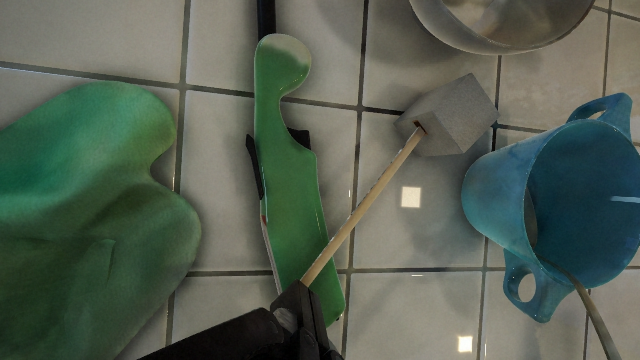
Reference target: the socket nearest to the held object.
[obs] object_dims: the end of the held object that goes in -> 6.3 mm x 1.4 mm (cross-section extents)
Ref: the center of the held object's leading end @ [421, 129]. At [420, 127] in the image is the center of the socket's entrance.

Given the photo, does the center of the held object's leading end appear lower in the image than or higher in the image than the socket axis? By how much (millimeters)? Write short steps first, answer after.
Leading end at [421, 129], socket at [420, 127]
Gap along the axis ≈ 1.1 mm
Pushed straight in, it lands at [423, 128]
Its miss has a component of 2.4 px down in the image
Scale that way ≈ 1.61 px/mm
Offset = 2.4 / 1.61 = 1.5 mm
So: lower, 1.5 mm
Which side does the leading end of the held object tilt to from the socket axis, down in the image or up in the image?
up
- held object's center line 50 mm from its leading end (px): [374, 190]
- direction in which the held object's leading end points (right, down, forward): [0.62, -0.75, 0.21]
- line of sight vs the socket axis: 60 deg
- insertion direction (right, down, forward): [0.72, -0.67, 0.16]
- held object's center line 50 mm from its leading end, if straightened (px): [365, 183]
